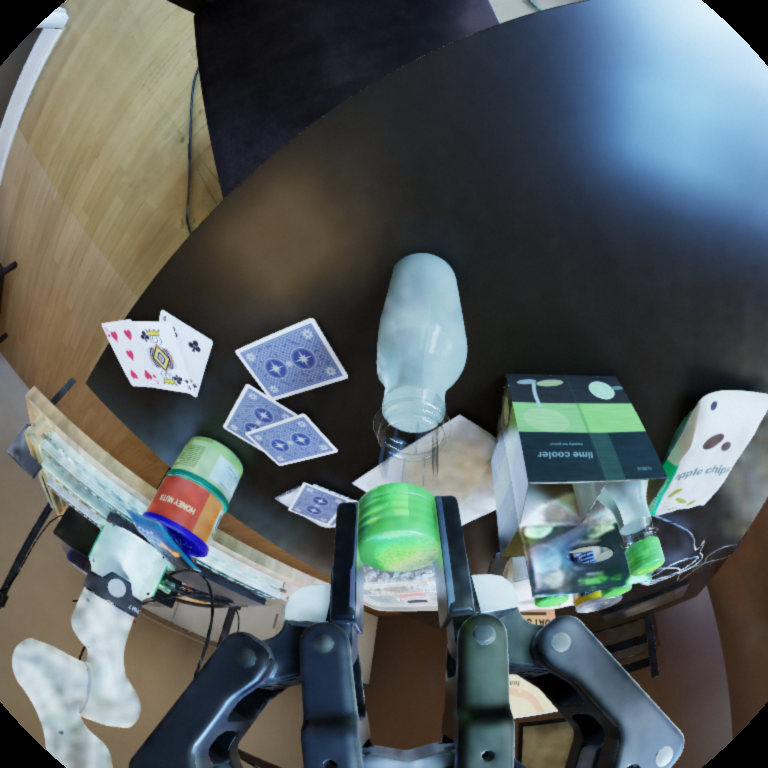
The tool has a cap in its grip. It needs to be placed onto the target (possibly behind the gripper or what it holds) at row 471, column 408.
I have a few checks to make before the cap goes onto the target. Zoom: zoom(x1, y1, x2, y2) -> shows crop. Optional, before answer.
zoom(320, 420, 470, 570)
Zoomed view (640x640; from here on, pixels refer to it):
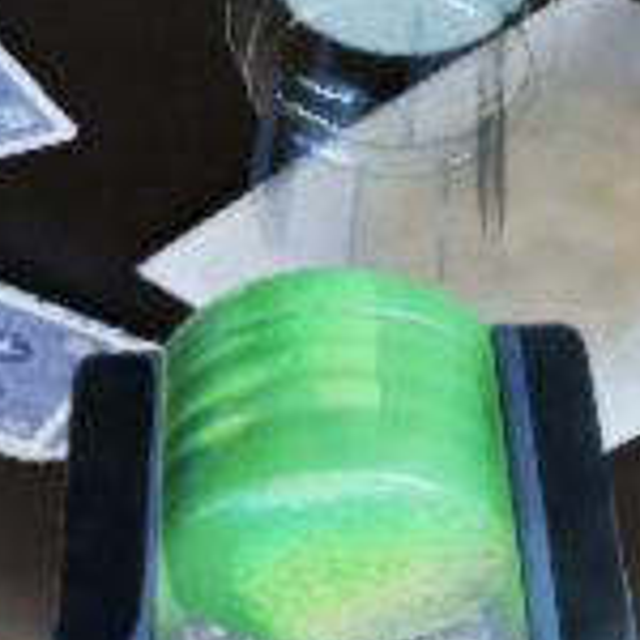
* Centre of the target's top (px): (376, 221)
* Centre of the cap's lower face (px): (331, 375)
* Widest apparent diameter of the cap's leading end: 341 px
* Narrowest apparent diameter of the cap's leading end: 203 px
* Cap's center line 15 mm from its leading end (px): (335, 543)
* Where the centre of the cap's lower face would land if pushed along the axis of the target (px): (345, 251)
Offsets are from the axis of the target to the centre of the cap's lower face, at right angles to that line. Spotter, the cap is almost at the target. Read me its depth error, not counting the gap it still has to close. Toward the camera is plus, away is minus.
-4.4 mm
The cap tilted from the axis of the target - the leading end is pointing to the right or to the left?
Left
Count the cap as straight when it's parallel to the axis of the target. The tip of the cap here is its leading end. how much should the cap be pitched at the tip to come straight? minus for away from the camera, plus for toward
+7°
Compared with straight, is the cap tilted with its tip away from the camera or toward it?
It's tilted with its tip away from the camera.
